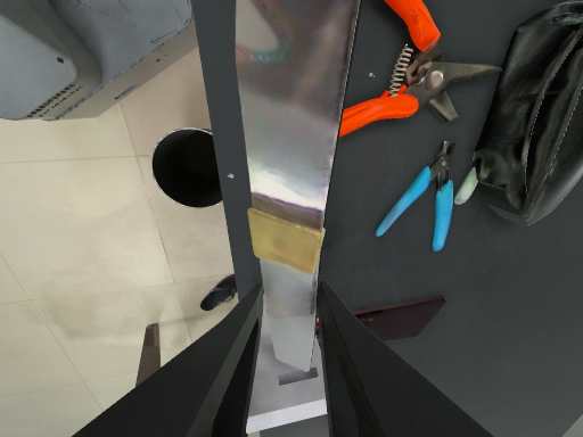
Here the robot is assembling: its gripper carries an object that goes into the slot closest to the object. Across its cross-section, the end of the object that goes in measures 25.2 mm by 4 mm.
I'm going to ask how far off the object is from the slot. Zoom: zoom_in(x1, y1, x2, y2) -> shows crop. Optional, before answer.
zoom_in(190, 220, 390, 420)
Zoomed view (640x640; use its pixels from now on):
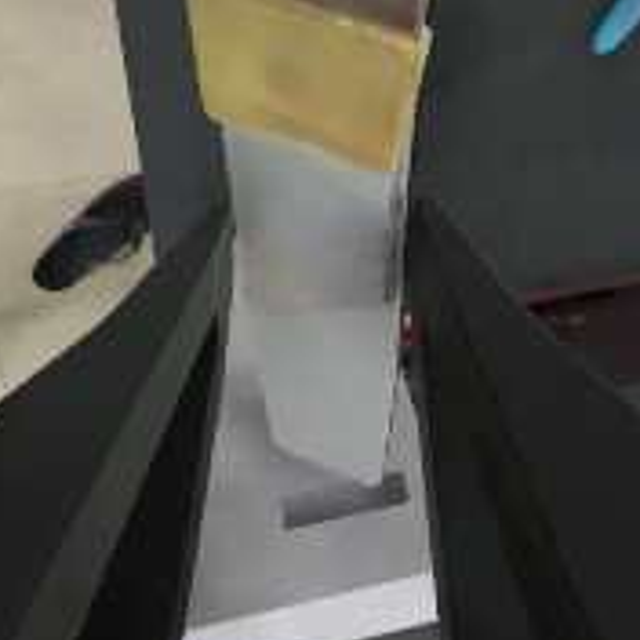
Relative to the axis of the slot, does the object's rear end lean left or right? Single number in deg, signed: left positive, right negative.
-2
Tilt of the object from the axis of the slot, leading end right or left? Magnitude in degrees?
2 degrees left
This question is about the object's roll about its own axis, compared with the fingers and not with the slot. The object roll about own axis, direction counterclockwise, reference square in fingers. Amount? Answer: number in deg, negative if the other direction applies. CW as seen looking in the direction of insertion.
-21
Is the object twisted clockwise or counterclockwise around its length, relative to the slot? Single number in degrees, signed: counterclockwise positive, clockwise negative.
-33
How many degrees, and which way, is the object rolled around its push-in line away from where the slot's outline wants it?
33° clockwise.
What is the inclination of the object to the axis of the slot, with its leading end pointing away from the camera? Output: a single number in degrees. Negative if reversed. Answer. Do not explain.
+14
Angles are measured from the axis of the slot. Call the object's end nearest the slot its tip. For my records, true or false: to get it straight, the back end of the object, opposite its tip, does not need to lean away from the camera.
False
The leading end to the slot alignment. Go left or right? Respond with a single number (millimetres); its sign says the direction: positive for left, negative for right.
-4
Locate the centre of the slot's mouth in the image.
(345,499)
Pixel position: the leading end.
(325,458)
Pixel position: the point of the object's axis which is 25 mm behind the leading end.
(324,408)
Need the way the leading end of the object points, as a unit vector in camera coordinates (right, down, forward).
[0.01, 0.77, 0.63]
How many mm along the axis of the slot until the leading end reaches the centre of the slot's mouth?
15 mm
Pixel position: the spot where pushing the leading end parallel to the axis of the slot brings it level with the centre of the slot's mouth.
(329,500)
